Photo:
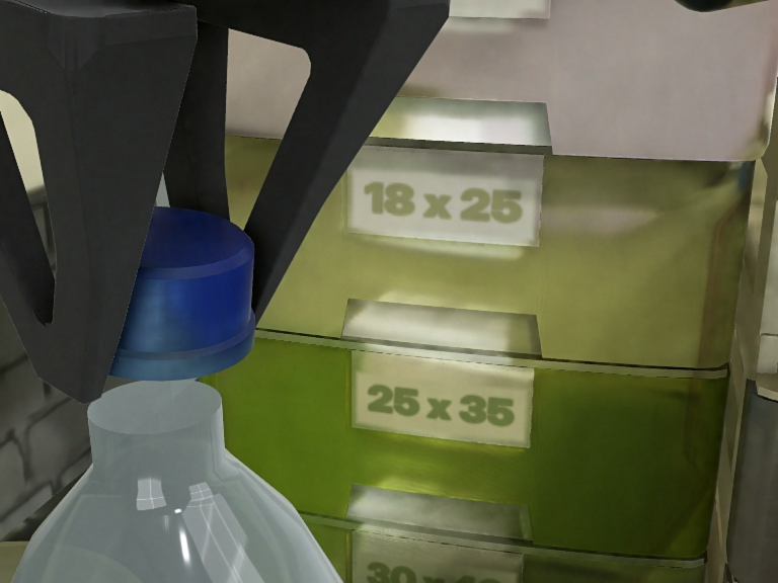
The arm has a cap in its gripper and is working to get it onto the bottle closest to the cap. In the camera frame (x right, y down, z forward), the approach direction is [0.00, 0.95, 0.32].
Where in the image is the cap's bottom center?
(158, 335)
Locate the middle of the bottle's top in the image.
(155, 404)
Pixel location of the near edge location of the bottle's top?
(157, 433)
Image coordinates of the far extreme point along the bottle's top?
(153, 378)
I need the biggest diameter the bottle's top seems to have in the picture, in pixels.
135
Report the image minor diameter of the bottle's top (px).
54
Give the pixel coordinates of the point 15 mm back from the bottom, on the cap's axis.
(160, 260)
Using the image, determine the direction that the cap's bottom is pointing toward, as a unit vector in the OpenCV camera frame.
[-0.11, 0.91, 0.39]
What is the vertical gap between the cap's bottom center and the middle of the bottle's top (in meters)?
0.0174
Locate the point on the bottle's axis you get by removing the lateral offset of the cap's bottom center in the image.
(148, 322)
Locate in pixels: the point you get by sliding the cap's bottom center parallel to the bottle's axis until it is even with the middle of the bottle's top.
(165, 419)
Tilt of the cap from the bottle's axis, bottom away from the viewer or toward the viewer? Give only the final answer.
Away
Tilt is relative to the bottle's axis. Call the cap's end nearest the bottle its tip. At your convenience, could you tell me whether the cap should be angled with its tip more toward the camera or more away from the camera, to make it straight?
Toward
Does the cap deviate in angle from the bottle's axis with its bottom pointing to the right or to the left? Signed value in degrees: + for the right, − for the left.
-5.2
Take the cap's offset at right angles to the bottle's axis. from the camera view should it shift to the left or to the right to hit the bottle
to the left
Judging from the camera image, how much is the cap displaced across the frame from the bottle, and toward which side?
1.8 mm toward the right
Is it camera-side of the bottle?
Yes.
